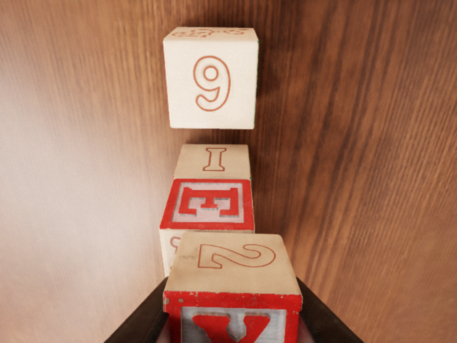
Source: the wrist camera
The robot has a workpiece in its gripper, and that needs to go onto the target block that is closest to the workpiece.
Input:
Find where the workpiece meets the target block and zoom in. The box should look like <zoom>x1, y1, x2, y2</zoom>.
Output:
<zoom>120, 113, 350, 343</zoom>
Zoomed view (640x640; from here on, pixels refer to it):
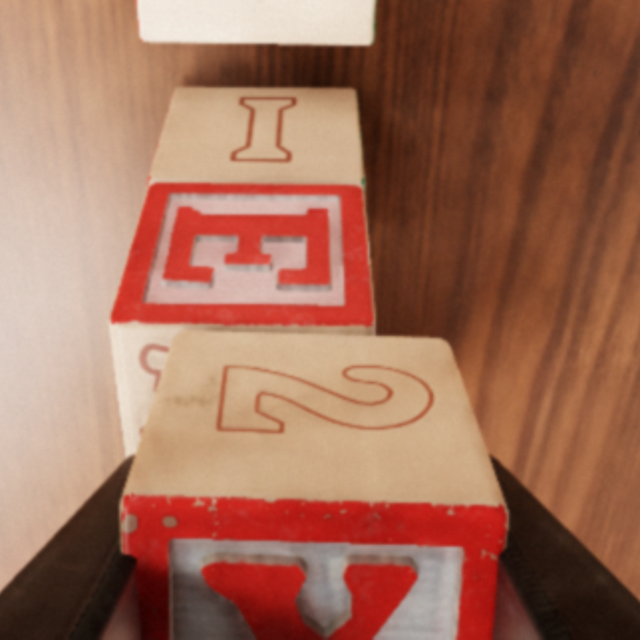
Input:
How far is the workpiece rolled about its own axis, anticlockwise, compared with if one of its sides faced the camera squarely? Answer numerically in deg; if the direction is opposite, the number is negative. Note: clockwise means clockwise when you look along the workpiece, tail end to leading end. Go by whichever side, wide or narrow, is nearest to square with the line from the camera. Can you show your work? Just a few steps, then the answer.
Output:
Across its leading end, its midline runs from (172, 450) to (442, 458)
Square to the camera, that would run from (173, 455) to (442, 454)
So it's rolled about 2° clockwise
=> -2
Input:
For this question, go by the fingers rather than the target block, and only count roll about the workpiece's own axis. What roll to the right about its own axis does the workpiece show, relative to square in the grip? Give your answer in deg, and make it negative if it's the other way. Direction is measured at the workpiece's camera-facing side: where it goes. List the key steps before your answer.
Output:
Across its leading end, its midline runs from (172, 450) to (442, 458)
Square in the fingers, that would run from (173, 453) to (442, 455)
So it's rolled about 1° to the right
=> 1
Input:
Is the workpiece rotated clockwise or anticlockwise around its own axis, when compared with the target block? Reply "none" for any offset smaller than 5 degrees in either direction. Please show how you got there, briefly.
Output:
Across its leading end, its midline runs from (172, 450) to (442, 458)
Matched to the target block, that would run from (173, 453) to (442, 455)
So it's rolled about 1° clockwise
=> none
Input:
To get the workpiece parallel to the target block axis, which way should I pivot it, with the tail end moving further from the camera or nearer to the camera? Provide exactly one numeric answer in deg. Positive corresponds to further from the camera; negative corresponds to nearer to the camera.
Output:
16
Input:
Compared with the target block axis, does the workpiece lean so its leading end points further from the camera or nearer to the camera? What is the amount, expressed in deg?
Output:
Further, 16 degrees
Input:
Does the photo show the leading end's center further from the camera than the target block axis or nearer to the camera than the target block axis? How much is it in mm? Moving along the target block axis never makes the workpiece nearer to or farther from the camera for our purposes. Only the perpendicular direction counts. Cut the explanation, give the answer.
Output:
Nearer, 0.6 mm
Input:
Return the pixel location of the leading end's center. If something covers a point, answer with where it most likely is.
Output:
(307, 454)
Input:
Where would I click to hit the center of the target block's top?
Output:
(244, 424)
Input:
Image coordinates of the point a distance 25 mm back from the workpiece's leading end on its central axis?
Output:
(308, 617)
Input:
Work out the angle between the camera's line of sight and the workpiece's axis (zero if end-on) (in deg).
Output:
32 degrees
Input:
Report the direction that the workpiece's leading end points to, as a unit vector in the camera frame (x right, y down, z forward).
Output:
[0.00, -0.25, 0.97]
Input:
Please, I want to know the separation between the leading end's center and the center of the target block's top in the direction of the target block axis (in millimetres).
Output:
4.7 mm
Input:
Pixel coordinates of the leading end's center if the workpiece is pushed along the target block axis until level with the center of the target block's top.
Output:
(307, 423)
